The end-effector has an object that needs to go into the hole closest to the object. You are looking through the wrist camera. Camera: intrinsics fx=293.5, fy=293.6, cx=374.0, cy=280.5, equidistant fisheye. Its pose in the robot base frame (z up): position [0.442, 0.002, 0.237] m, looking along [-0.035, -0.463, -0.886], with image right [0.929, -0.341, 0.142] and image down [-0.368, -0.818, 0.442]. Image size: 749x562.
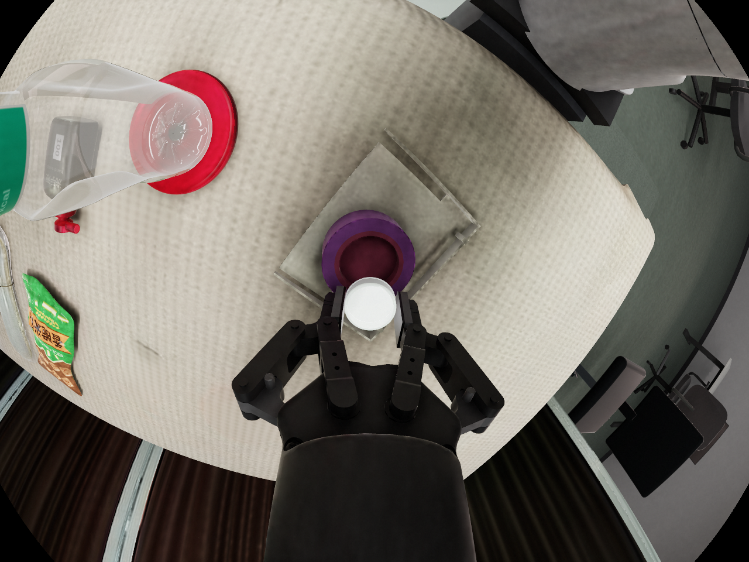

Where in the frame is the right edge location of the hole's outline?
[398, 256]
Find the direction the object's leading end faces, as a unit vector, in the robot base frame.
[0.07, -0.16, -0.99]
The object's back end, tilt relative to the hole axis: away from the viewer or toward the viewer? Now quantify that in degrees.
9° toward
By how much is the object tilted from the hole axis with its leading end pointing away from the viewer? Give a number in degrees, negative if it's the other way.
9
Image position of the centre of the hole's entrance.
[369, 264]
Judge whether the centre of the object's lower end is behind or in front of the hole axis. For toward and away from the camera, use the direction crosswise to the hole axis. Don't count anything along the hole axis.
behind
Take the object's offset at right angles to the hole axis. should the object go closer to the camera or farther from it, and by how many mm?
closer to the camera, 26.2 mm
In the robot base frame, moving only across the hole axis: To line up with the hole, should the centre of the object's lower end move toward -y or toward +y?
+y
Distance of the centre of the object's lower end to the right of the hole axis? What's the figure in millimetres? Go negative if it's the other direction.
-6.6
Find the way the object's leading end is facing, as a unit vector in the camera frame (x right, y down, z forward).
[-0.02, -0.33, 0.94]
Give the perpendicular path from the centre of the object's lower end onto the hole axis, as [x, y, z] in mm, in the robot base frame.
[9.5, 25.3, 0.0]
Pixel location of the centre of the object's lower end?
[370, 300]
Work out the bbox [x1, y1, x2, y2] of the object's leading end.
[344, 276, 395, 323]
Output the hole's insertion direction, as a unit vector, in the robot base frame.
[0.00, 0.00, -1.00]
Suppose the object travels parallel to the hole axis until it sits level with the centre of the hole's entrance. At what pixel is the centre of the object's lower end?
[369, 297]
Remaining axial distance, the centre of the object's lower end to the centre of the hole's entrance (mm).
4.5 mm
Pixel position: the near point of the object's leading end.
[363, 277]
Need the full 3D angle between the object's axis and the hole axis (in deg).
10
